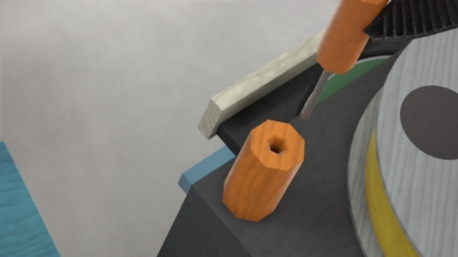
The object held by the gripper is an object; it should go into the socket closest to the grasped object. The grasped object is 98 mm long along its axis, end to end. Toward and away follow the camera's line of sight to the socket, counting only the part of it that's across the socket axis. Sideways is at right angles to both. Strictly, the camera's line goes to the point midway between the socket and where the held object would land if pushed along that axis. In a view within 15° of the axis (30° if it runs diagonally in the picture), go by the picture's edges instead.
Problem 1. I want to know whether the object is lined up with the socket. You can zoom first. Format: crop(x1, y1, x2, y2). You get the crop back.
crop(200, 40, 330, 170)
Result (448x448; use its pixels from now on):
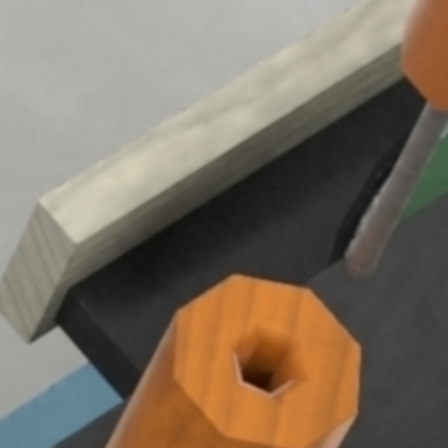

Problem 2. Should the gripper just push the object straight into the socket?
Not yet. Tilt the object's tail end 5 deg away from the viewer, pivoting on its leading end. Shift the object 3.9 mm to the left and 7.2 mm toward the viewer. Then push it straight in.

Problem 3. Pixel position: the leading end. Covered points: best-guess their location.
x=358, y=269

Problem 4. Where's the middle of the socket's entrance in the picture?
x=267, y=361

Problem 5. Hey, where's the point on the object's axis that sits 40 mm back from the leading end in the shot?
x=445, y=98

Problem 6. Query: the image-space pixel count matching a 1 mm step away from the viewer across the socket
7.2

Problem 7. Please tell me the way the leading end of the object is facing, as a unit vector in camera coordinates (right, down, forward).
[-0.19, 0.45, 0.87]

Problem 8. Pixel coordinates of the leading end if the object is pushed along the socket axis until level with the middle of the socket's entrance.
x=321, y=333
